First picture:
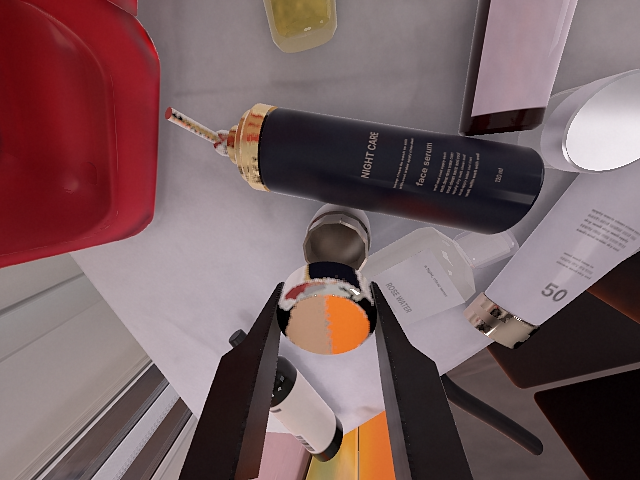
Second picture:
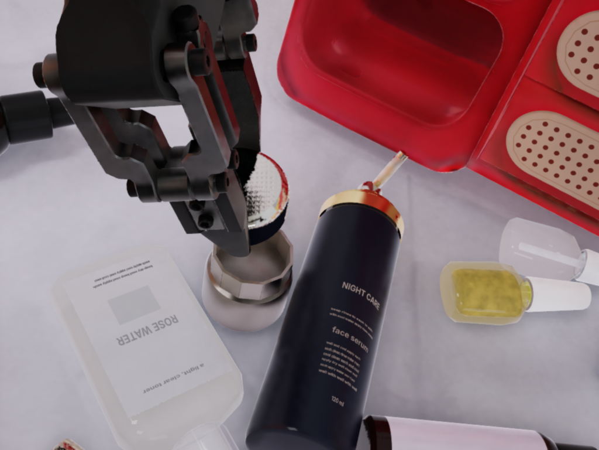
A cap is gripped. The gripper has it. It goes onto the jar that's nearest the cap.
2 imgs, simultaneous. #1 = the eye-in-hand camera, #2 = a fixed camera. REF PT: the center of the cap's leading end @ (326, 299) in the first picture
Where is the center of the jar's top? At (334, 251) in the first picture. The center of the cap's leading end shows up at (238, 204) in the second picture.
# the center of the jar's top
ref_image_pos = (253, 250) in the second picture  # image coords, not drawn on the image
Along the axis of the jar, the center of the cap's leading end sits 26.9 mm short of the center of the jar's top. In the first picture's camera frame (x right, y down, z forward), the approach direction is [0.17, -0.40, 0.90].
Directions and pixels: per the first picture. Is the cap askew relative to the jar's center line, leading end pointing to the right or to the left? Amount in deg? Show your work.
Leading end at (326, 299)
10 mm back along its center line: (326, 317)
If it were straight, that would be at (323, 315)
The difference has a component of 3.3 px to the right
At about 2.52 px/mm, that's 3.3 / 2.52 = 1.3 mm
Its rear end leans asin(1.3 / 10) = 7° that way, so its leading end points to the left
Answer: 7° left

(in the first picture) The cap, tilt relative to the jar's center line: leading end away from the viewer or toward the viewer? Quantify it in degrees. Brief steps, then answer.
Leading end at (326, 299)
10 mm back along its center line: (326, 317)
If it were straight, that would be at (323, 315)
The difference has a component of 0.9 px away from the viewer
At about 1.89 px/mm, that's 0.9 / 1.89 = 0.5 mm
Its rear end leans asin(0.5 / 10) = 3° that way, so its leading end points toward the viewer
Answer: 3° toward

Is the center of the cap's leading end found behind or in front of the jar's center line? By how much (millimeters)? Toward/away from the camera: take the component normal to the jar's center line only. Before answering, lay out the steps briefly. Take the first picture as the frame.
The first picture: leading end at (326, 299), jar at (334, 251)
The second picture: leading end at (238, 204), jar at (253, 250)
Let g be the gap along the axis, d the offset away from the first picture's camera, and s the offset to the right in the first picture
s ≈ 1.2 mm
In the first picture it looks 21.2 mm out along the axis: 0.46 g + 0.89 d - 0.01 s = 21.2
In the second picture it looks 16.8 mm out along the axis: 0.62 g + 0.12 d - 0.78 s = 16.8
Solving: g = 26.7 mm, d = 10.1 mm
Answer: 10.1 mm behind
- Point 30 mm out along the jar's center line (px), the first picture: (327, 284)
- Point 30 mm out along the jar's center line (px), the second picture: (263, 205)
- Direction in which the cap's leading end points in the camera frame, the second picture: [-0.10, 0.55, 0.83]
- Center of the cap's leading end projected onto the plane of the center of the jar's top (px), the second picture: (231, 245)
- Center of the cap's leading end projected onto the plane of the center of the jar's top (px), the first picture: (333, 267)

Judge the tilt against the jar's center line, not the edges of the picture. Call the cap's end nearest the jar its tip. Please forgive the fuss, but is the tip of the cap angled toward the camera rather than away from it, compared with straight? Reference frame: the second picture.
No

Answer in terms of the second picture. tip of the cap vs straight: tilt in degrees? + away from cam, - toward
+7°
